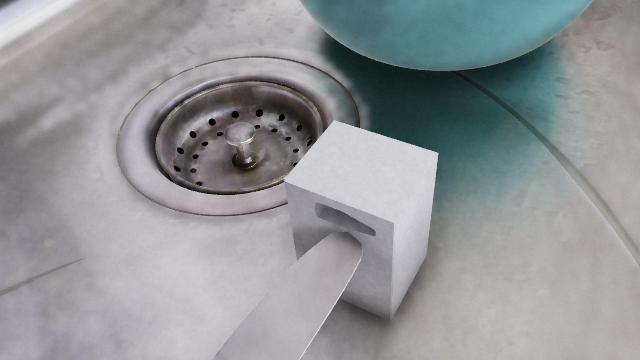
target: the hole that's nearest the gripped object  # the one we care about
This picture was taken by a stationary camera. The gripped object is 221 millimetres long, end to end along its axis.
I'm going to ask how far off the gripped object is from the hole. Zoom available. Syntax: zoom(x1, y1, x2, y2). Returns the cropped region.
zoom(230, 140, 450, 360)
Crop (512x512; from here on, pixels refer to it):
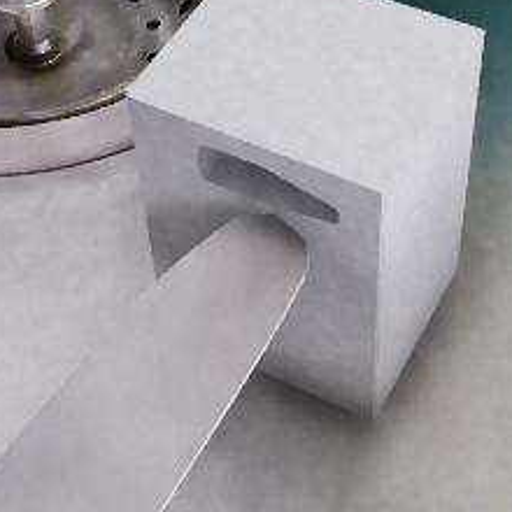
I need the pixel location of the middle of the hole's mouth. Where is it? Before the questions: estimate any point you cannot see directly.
(266, 187)
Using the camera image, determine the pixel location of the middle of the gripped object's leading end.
(280, 218)
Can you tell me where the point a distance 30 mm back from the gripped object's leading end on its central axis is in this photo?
(150, 405)
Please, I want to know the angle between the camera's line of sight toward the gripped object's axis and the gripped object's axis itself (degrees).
57°
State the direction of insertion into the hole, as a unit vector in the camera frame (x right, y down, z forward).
[0.50, -0.64, 0.59]
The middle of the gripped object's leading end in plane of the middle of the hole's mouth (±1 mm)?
yes
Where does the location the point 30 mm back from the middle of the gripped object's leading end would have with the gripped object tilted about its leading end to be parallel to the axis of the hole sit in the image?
(153, 406)
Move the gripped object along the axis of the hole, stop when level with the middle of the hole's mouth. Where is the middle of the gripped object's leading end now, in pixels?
(282, 215)
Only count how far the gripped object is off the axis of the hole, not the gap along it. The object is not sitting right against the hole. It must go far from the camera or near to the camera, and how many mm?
Near to the camera, by 3 mm.
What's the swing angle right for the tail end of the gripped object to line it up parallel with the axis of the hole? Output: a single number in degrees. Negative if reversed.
1
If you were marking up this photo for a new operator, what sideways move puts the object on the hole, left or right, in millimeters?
Left, 4 mm
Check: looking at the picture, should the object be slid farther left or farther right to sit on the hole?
Farther left
